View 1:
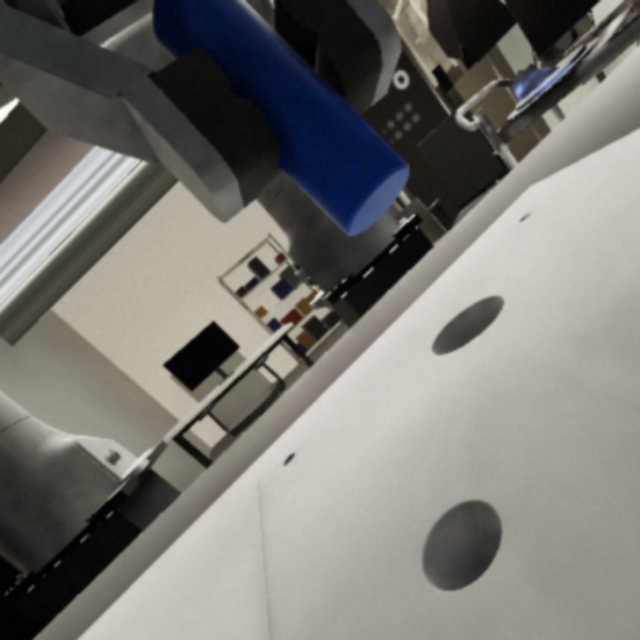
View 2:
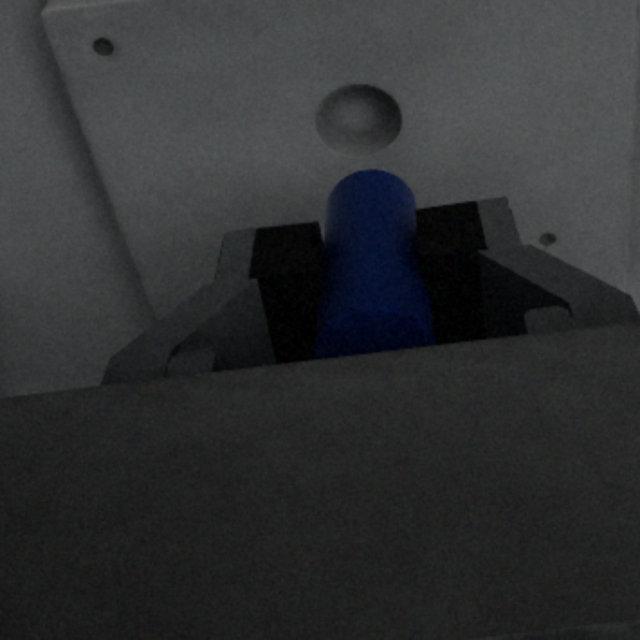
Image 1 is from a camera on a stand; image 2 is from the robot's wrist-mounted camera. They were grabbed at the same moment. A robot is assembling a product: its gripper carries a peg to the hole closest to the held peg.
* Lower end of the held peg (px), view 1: (379, 203)
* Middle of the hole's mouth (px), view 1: (465, 324)
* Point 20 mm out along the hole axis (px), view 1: (402, 246)
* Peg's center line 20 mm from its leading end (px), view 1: (302, 125)
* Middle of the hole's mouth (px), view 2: (358, 122)
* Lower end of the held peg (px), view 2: (371, 210)
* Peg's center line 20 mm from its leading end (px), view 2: (373, 261)
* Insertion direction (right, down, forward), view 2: [-0.05, -0.62, 0.78]
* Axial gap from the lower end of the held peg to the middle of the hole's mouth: 28.5 mm
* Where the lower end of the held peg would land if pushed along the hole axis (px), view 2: (367, 122)
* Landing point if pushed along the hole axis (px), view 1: (472, 318)
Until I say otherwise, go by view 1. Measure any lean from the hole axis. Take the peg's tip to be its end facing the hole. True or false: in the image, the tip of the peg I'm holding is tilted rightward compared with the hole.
True
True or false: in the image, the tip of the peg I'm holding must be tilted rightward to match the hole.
False
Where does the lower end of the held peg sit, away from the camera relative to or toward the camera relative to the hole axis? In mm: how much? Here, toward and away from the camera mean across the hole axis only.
Away, 0.3 mm
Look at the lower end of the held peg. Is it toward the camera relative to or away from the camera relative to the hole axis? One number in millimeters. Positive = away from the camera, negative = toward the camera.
+0.3
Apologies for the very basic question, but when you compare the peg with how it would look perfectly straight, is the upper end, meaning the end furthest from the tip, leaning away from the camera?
Yes
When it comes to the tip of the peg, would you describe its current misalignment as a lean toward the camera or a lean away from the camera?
Toward
